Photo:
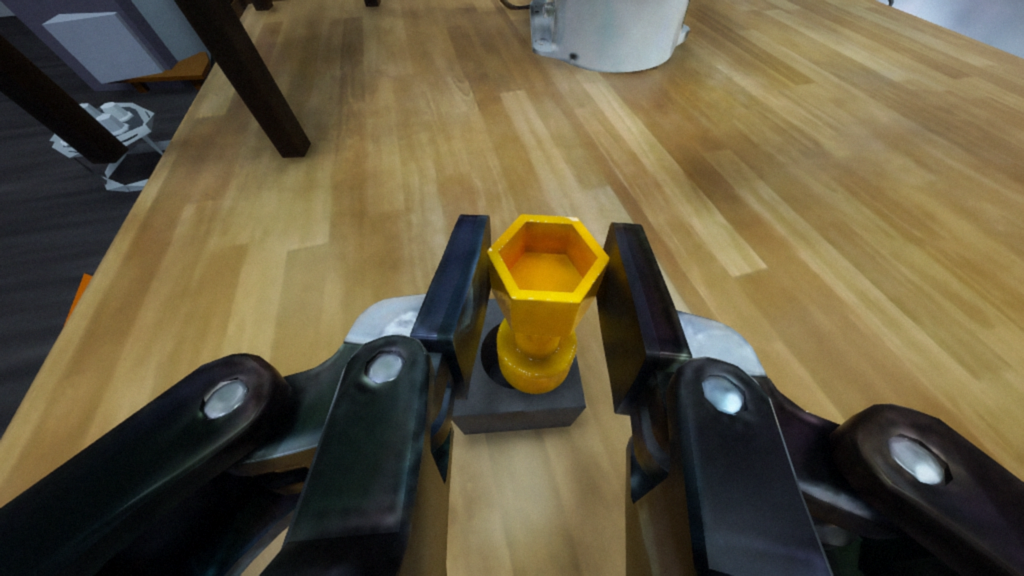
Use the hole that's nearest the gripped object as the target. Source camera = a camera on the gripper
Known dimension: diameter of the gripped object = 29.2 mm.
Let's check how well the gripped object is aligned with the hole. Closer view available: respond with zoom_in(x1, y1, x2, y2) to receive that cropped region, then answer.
zoom_in(400, 180, 650, 430)
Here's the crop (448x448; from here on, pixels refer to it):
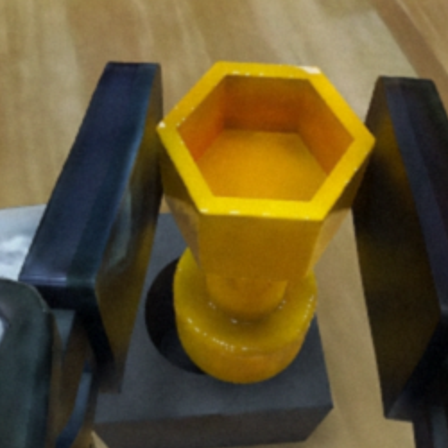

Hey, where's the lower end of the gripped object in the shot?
(240, 319)

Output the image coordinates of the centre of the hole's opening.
(209, 308)

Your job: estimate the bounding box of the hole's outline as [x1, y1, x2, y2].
[144, 250, 274, 374]

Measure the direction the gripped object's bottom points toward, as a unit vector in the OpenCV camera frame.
[0.01, 0.55, 0.84]

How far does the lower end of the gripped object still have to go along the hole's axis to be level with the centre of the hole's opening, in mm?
0.3 mm

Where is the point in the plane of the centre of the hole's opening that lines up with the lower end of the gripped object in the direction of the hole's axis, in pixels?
(240, 320)

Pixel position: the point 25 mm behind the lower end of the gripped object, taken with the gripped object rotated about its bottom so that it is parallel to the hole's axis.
(247, 273)

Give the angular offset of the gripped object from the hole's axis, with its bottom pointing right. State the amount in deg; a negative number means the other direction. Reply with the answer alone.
0

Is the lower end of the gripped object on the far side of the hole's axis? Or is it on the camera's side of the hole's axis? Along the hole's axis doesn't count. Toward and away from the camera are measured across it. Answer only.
camera's side

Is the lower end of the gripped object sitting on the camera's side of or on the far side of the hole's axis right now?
camera's side

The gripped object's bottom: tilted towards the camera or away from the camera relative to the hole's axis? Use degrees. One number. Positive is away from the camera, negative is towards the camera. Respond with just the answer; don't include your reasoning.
0

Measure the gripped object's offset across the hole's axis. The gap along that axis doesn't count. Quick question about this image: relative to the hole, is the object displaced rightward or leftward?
It's displaced rightward.

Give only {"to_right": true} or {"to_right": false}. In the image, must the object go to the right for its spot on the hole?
{"to_right": false}
